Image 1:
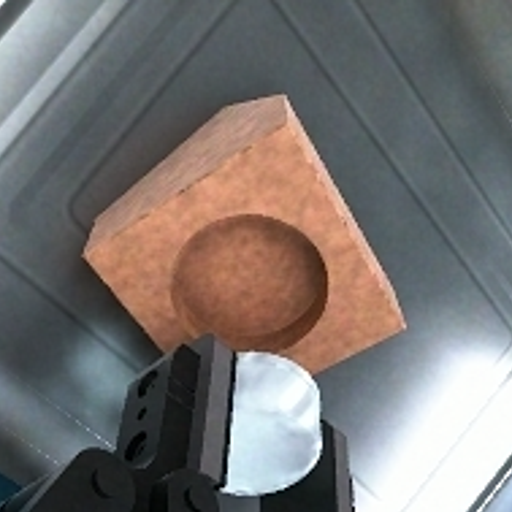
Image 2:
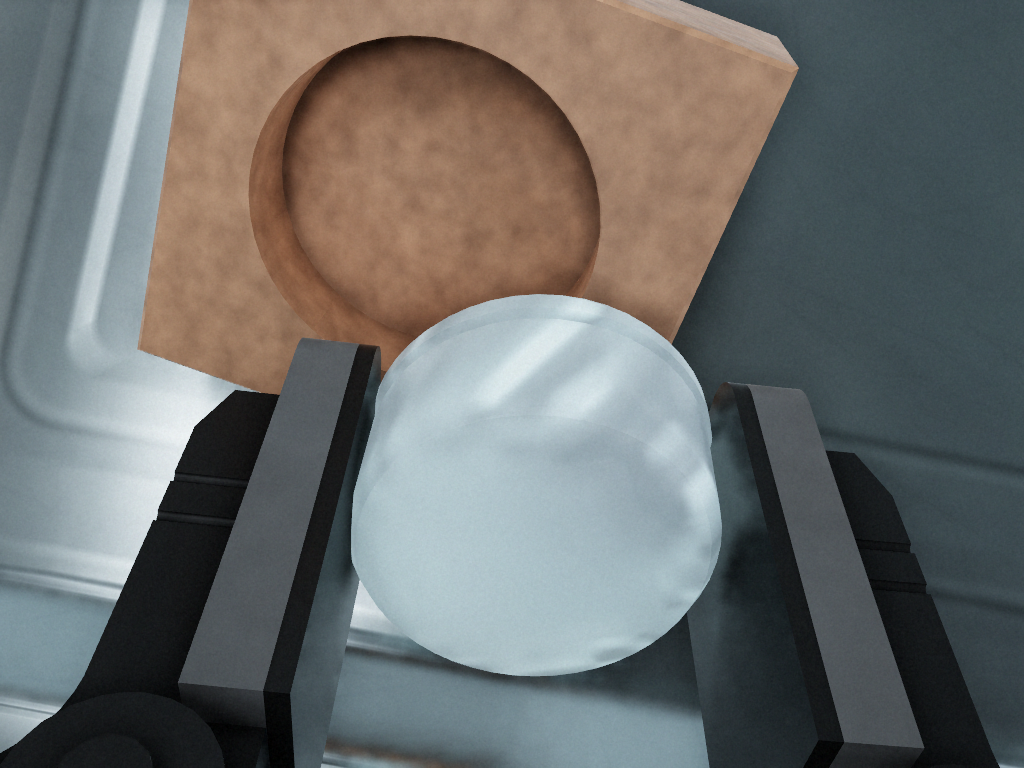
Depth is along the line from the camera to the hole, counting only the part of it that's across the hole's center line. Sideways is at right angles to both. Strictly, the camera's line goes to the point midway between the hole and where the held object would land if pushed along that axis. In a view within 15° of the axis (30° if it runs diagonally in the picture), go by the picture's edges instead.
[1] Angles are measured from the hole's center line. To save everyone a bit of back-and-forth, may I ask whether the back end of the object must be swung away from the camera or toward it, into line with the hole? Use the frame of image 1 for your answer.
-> Toward
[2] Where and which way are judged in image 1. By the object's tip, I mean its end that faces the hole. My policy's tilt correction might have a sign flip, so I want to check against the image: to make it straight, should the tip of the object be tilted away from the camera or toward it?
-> The tip should be tilted away from the camera.
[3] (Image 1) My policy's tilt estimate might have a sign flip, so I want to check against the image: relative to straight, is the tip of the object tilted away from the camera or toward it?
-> The tip is tilted toward the camera.
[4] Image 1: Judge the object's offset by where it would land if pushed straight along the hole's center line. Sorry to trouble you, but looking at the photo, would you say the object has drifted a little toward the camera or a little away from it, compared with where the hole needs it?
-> away
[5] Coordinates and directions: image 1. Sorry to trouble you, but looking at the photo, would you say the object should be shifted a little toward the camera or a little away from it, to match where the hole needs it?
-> toward
